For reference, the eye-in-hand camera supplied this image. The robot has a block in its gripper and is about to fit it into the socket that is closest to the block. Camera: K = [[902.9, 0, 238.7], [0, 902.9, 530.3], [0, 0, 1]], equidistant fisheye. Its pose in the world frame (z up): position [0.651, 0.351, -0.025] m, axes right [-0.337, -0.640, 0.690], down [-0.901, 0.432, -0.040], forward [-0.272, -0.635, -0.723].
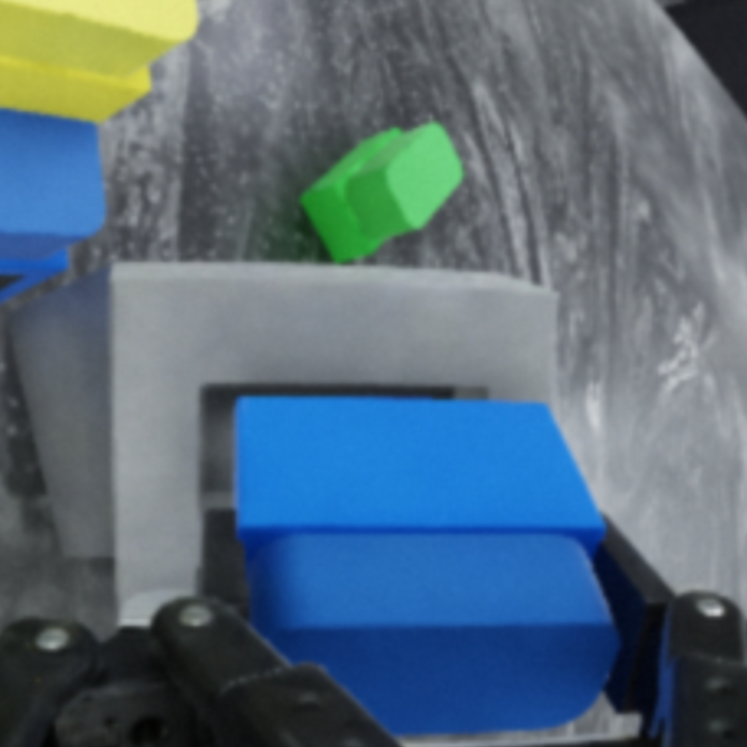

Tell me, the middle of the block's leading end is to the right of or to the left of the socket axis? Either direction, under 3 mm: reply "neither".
Right

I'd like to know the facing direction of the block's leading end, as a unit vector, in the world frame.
[0.39, -0.75, -0.53]

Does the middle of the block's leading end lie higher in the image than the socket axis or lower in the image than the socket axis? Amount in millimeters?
Higher, 2.9 mm

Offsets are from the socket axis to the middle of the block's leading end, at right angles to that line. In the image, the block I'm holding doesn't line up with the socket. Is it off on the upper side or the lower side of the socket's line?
upper

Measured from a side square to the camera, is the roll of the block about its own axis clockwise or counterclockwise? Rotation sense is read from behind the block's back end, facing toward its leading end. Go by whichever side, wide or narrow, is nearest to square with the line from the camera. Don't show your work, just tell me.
Clockwise

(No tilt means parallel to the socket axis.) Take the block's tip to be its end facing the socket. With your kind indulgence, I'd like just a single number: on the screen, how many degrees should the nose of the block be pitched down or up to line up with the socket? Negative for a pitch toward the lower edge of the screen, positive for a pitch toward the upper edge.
-18°

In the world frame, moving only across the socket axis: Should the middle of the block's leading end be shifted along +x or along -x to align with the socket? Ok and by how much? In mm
-x, 0.7 mm

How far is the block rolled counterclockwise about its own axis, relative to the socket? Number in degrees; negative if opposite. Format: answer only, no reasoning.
2

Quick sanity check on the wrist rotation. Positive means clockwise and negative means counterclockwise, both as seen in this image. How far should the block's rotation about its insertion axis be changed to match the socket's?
2°

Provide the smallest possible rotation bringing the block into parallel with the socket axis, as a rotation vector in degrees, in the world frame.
[11, 13, -10]

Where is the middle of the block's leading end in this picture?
(388, 461)

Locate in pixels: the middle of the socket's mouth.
(345, 456)

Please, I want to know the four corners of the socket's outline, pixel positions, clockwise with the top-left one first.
(199, 383), (490, 386), (474, 522), (197, 527)

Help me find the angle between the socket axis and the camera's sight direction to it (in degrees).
22 degrees

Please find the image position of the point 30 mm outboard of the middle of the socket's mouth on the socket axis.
(380, 505)

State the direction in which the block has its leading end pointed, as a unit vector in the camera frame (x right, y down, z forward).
[-0.01, -0.66, 0.75]

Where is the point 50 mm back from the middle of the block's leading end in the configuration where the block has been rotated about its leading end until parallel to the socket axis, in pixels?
(471, 563)

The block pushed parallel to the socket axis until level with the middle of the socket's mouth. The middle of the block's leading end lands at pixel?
(373, 443)

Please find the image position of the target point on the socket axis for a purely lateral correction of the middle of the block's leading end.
(359, 475)

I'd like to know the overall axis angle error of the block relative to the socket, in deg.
19 degrees
